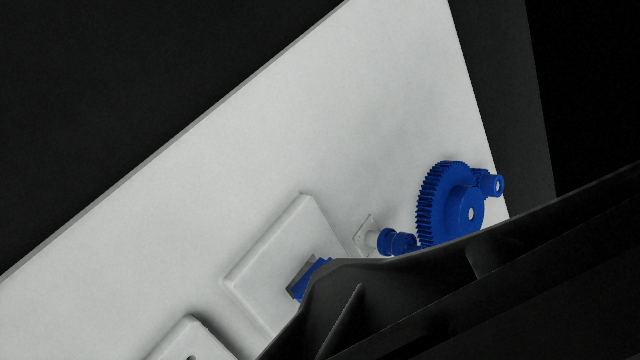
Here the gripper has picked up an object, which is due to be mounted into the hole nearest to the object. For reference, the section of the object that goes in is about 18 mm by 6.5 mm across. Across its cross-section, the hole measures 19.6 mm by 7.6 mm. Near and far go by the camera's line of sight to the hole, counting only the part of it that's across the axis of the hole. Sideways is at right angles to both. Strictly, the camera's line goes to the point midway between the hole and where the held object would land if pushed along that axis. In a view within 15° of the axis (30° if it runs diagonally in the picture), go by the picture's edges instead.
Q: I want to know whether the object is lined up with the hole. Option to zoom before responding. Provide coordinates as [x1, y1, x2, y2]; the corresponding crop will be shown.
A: [240, 230, 340, 330]
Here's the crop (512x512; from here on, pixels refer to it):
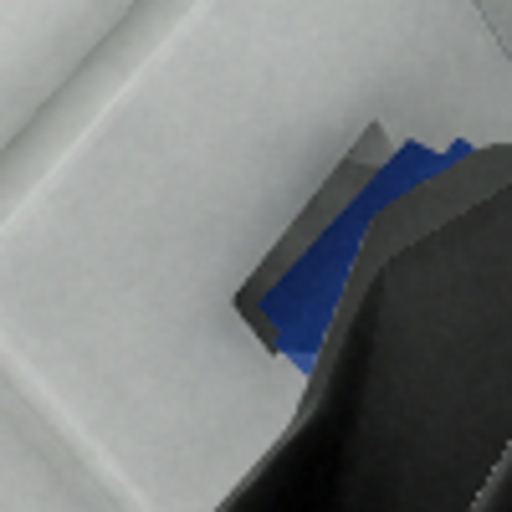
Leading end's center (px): [359, 247]
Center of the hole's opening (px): [327, 236]
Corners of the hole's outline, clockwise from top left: [376, 117], [415, 176], [276, 359], [231, 301]
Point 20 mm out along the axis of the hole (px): [503, 302]
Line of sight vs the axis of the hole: 45°
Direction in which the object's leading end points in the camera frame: [-0.39, -0.03, 0.92]
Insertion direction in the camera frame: [-0.69, -0.08, 0.72]
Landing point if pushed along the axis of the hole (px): [324, 234]

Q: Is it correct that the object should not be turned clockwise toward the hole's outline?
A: No

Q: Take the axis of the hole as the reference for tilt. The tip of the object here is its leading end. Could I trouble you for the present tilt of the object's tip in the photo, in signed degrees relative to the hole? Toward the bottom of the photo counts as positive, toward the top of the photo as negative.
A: -6°

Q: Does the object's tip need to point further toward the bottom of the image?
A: Yes

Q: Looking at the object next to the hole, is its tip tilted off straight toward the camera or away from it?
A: Its tip is tilted off away from the camera.

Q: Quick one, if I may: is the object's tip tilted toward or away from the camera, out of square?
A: Away

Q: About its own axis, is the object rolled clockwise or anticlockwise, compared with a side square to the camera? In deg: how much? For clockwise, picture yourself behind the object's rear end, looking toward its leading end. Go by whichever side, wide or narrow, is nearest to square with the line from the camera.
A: 11° clockwise
